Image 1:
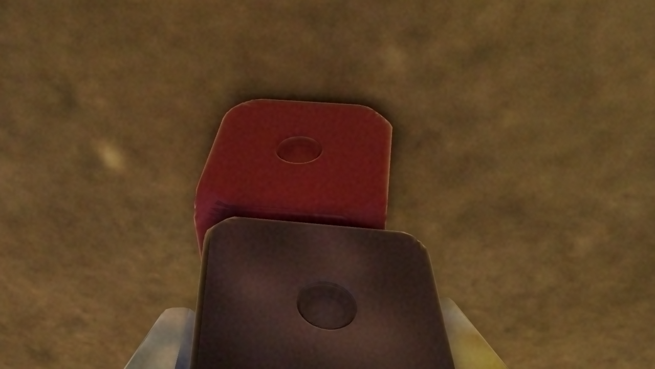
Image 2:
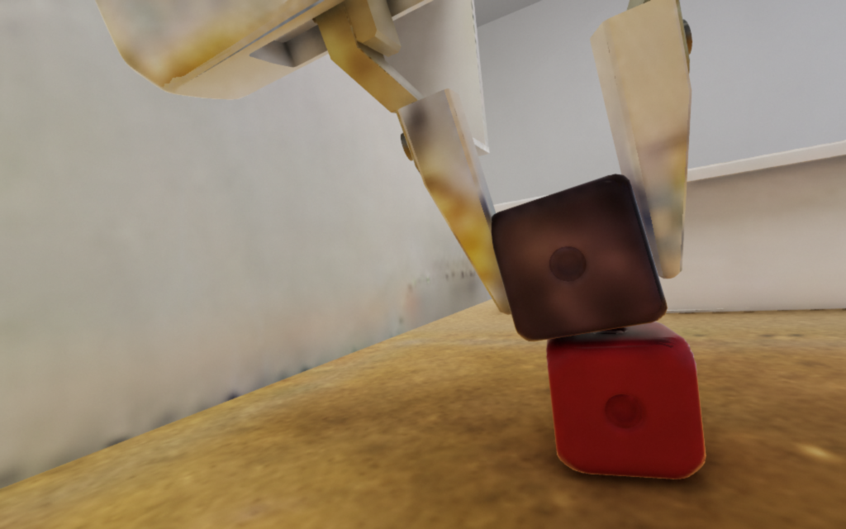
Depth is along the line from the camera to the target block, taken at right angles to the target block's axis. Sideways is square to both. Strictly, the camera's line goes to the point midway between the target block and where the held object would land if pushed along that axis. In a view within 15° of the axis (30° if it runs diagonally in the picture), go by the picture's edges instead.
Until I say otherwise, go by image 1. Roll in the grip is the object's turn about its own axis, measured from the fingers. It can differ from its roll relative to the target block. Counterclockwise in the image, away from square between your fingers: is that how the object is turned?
No
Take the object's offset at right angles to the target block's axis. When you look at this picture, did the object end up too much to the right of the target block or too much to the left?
right
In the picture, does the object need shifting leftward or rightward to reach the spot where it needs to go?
It needs shifting leftward.
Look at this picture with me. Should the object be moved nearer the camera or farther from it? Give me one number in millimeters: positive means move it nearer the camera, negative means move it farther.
-1 mm
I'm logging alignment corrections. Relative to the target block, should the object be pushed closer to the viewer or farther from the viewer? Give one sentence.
It should be pushed farther from the viewer.
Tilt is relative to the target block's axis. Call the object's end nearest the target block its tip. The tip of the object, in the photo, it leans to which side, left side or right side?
left
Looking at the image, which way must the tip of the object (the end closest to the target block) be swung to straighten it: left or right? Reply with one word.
right
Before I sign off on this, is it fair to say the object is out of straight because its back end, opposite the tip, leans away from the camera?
No
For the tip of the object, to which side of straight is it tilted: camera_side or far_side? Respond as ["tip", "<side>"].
["tip", "far_side"]
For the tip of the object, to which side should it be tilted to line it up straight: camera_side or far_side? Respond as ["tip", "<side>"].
["tip", "camera_side"]
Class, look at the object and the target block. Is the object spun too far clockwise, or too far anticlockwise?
clockwise
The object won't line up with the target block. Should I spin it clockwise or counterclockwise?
Spin it 10° counterclockwise.
